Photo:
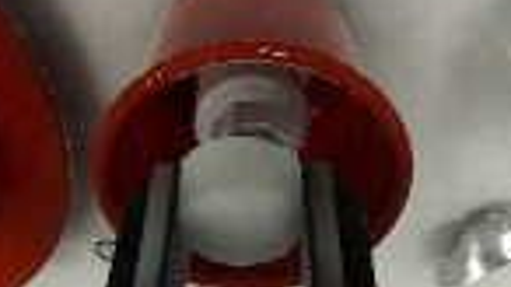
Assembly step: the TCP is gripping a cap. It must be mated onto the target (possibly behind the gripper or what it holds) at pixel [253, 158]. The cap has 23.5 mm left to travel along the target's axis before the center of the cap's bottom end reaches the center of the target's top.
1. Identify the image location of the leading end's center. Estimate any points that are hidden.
[241, 181]

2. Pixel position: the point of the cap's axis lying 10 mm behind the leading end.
[240, 213]

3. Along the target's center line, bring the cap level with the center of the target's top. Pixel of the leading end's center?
[242, 128]

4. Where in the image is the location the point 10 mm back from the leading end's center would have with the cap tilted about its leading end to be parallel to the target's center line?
[241, 208]

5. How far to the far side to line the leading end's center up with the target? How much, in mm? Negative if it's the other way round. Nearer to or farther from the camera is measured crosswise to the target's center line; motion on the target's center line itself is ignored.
11

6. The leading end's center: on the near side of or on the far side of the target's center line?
Near side

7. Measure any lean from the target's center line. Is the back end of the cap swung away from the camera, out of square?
Yes

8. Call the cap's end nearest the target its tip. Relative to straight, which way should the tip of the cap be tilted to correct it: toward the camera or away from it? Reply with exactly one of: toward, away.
away
